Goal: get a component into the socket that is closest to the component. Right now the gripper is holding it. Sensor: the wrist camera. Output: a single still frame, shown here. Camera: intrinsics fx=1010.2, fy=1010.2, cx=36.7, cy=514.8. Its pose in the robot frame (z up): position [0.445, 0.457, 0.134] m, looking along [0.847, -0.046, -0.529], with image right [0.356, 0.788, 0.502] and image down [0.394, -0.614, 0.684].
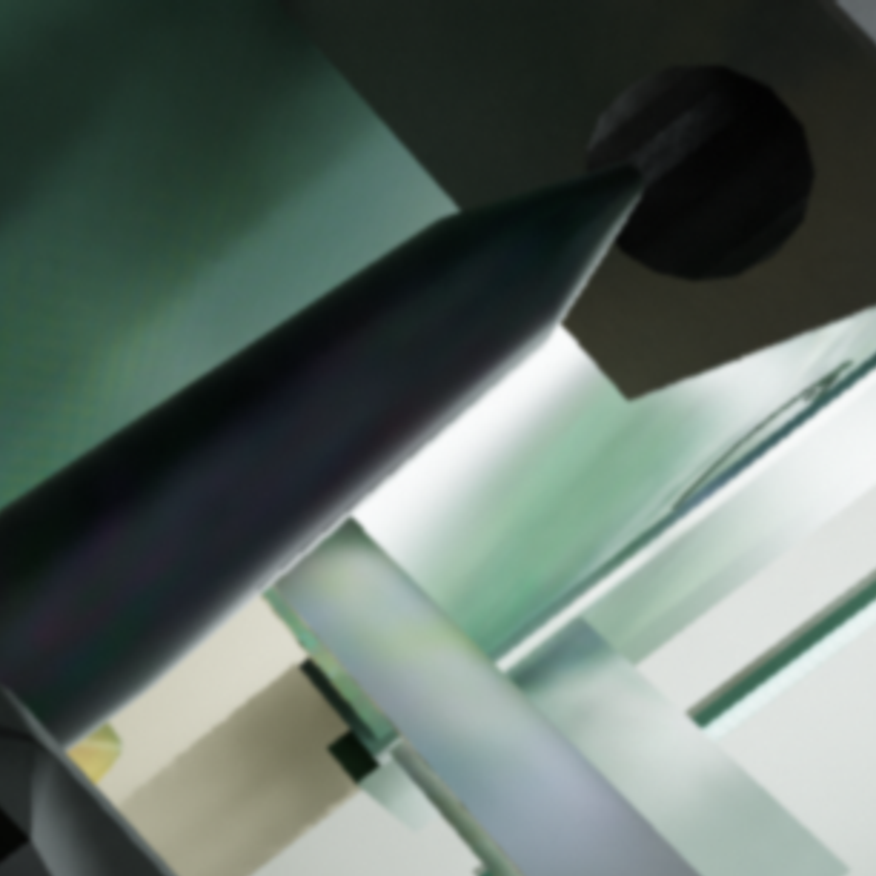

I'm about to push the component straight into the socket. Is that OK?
No. Shift the component 4 mm toward the bottom of the picture and 2 mm further from the camera. Then guide it straight in.
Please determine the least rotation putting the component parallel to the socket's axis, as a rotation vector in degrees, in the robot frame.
[-1, 0, -1]
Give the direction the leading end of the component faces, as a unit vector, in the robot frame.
[-0.01, 1.00, 0.01]
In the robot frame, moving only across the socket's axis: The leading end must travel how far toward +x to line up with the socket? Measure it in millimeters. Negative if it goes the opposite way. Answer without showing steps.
4
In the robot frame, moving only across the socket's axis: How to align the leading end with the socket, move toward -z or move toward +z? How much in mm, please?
+z, 3 mm
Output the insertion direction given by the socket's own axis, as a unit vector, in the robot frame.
[0.00, 1.00, 0.00]
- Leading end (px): [623, 183]
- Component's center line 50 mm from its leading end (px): [278, 447]
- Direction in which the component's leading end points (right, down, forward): [0.79, -0.61, -0.06]
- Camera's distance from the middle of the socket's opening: 14.7 cm
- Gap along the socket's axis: 7 mm
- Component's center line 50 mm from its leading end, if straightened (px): [281, 448]
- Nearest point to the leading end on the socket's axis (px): [638, 218]
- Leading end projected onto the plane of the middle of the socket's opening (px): [669, 147]
